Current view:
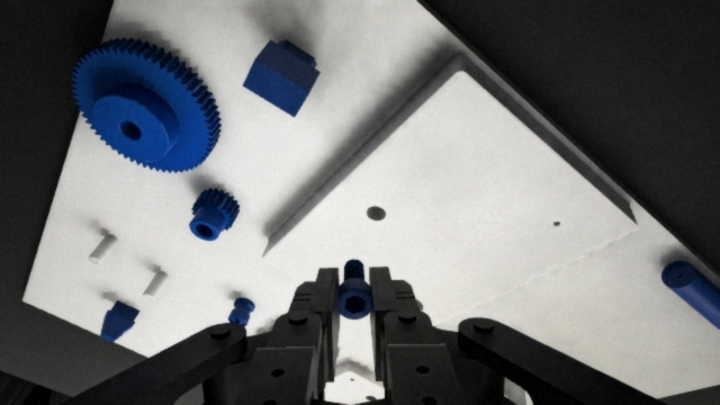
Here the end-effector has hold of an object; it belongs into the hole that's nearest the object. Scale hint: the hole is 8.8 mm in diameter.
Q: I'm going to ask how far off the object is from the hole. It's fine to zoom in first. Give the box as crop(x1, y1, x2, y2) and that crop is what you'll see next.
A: crop(270, 170, 440, 340)
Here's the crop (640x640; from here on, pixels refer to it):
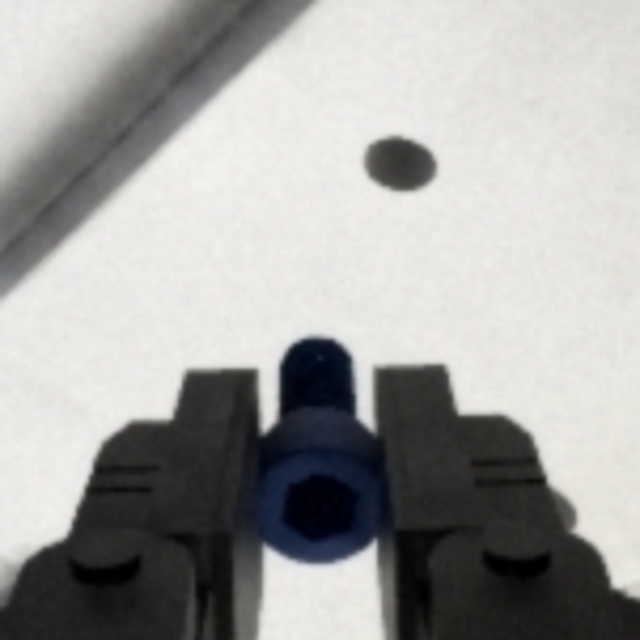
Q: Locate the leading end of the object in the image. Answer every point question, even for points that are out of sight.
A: (316,368)
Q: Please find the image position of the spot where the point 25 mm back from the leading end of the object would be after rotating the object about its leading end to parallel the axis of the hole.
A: (270,568)
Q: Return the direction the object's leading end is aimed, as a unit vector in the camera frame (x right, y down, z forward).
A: [-0.02, -0.32, 0.95]
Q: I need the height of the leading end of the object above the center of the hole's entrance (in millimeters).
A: 32.8 mm
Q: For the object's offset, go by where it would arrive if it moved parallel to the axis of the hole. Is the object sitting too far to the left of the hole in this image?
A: Yes
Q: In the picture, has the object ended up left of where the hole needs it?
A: Yes
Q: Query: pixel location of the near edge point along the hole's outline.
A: (405,139)
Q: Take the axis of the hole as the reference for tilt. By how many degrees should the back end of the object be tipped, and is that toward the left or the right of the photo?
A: 7°, toward the left.
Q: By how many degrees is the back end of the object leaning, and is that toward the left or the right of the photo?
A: 7°, toward the right.
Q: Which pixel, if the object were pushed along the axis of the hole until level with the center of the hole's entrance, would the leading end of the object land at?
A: (364,160)
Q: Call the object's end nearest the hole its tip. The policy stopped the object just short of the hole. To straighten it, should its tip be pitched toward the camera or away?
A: Its tip should be pitched toward the camera.
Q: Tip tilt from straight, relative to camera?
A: 26° away from the camera.
